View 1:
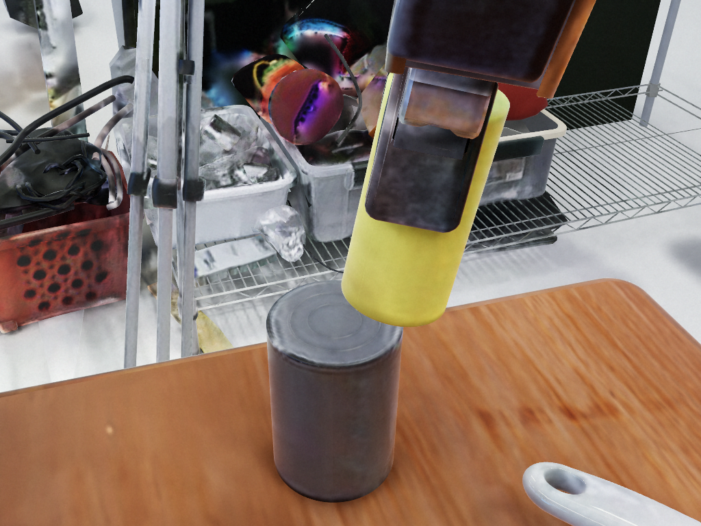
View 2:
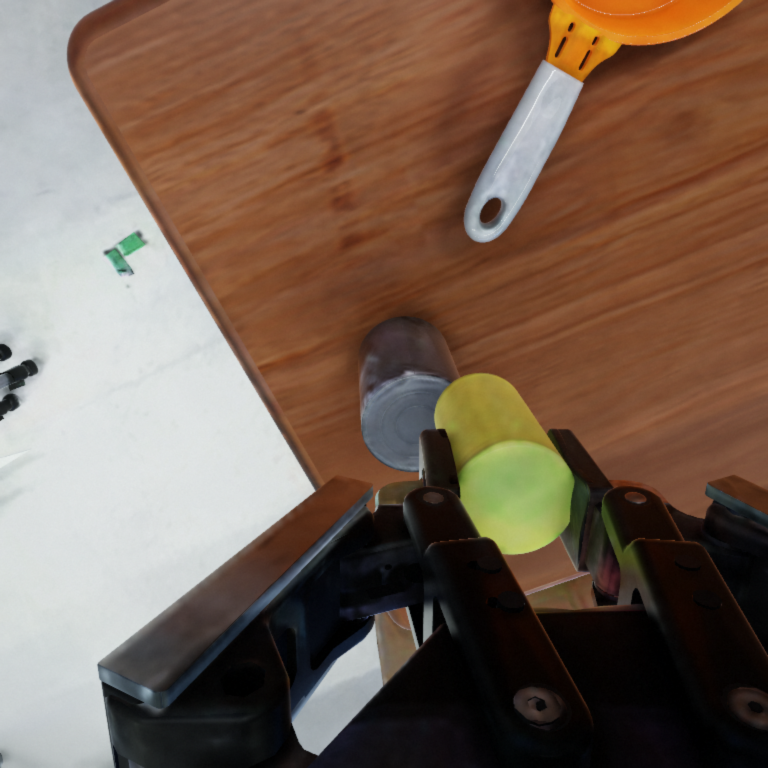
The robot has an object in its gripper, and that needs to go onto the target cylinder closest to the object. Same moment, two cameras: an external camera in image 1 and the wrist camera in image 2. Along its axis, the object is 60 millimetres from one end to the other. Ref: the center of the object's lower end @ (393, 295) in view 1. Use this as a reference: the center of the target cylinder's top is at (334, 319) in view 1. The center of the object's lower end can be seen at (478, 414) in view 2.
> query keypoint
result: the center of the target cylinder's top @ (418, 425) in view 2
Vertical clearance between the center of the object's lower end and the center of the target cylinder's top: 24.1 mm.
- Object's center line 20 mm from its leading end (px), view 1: (409, 233)
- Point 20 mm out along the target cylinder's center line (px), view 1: (335, 267)
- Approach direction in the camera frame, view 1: [-0.02, 0.82, 0.57]
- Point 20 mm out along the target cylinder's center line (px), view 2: (424, 455)
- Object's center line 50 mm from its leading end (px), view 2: (507, 481)
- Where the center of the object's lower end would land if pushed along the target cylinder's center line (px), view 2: (465, 382)
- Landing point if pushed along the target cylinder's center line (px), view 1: (389, 360)

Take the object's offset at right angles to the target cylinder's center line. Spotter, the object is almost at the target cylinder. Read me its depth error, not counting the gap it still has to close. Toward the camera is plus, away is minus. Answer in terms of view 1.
+18.1 mm

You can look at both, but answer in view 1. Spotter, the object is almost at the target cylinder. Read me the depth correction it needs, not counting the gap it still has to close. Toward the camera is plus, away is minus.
-18.1 mm

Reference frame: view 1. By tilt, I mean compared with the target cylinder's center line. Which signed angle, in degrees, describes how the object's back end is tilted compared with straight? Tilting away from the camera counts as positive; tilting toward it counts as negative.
+3°

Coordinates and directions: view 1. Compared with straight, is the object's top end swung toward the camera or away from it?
The top end is swung away from the camera.

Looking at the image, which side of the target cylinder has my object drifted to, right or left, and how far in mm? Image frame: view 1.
Right, 16.9 mm

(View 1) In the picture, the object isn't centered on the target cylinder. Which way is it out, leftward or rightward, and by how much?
Rightward, 16.9 mm

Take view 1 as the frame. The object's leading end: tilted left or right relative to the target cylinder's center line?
Left

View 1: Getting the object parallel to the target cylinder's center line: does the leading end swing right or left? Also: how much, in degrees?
Right, 10°
